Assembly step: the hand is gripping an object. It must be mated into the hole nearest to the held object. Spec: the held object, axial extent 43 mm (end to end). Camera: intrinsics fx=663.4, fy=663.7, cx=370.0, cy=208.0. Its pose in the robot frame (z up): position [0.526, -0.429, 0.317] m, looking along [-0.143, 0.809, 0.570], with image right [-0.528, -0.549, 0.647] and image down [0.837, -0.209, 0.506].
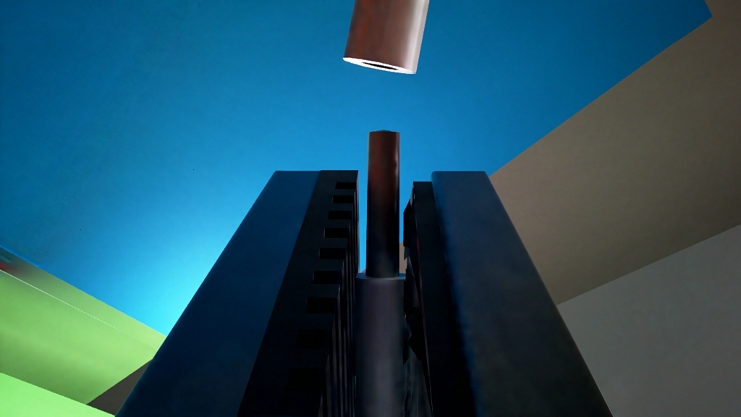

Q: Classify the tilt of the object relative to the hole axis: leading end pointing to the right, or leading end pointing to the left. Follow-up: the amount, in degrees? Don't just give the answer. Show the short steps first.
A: Leading end at (384, 129)
20 mm back along its center line: (382, 326)
If it were straight, that would be at (338, 318)
The difference has a component of 44.1 px to the right
At about 9.72 px/mm, that's 44.1 / 9.72 = 4.5 mm
Its rear end leans asin(4.5 / 20) = 13° that way, so its leading end points to the left
Final answer: 13 degrees left
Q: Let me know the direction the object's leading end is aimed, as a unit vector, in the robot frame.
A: [-0.84, 0.18, -0.51]
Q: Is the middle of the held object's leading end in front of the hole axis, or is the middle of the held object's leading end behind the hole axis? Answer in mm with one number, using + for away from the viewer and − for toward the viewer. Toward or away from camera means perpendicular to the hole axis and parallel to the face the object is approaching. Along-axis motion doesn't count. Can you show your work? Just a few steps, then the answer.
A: Leading end at (384, 129), hole at (380, 64)
Gap along the axis ≈ 5.0 mm
Pushed straight in, it lands at (396, 80)
Its miss has a component of 11.3 px away from the viewer
Scale that way ≈ 1.23 px/mm
Offset = 11.3 / 1.23 = 9.2 mm
Final answer: 9.2
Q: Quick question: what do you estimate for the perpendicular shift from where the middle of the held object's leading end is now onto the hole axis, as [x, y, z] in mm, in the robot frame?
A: [2.6, -6.5, -6.1]
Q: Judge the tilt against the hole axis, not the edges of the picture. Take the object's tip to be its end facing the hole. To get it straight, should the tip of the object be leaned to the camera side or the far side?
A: Lean it 4° to the camera side.
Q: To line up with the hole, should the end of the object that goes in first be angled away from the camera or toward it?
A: toward
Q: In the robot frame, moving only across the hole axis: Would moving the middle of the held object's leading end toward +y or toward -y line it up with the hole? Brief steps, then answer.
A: Move to the right ≈ -1.8 mm, along [-0.32, -0.57, 0.76]
Move away from the viewer ≈ -9.2 mm, along [-0.22, 0.82, 0.52]
y: -1.8 × -0.57 + -9.2 × 0.82 = -6.5 mm
Final answer: -y
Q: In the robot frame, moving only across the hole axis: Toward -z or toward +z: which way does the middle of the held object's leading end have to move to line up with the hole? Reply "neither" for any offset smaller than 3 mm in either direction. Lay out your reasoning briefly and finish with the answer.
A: Move to the right ≈ -1.8 mm, along [-0.32, -0.57, 0.76]
Move away from the viewer ≈ -9.2 mm, along [-0.22, 0.82, 0.52]
z: -1.8 × 0.76 + -9.2 × 0.52 = -6.2 mm
Final answer: -z
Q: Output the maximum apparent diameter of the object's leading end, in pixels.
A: 32
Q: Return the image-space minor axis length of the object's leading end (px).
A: 3
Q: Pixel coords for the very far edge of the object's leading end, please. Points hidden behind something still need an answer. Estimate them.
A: (383, 131)
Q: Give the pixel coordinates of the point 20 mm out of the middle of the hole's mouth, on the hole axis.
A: (326, 286)
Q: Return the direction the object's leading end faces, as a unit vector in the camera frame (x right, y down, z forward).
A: [0.01, -1.00, -0.02]
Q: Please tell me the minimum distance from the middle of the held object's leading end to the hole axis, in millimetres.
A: 9.3
